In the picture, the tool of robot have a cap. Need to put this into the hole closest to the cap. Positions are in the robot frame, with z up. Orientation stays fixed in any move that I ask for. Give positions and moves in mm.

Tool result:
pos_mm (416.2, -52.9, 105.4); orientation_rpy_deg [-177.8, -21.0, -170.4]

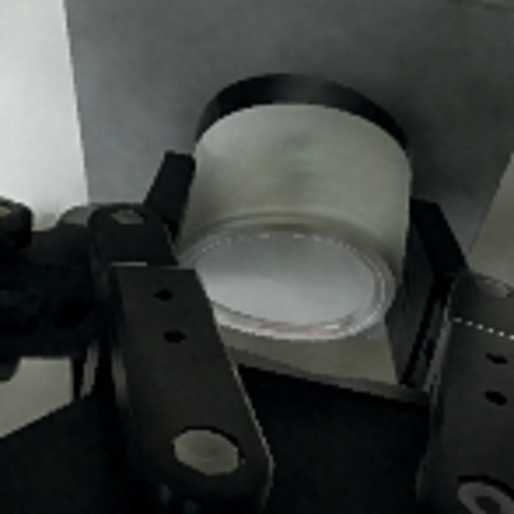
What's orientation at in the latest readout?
[-177.8, -21.0, -170.4]
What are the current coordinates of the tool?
(416.2, -52.9, 105.4)
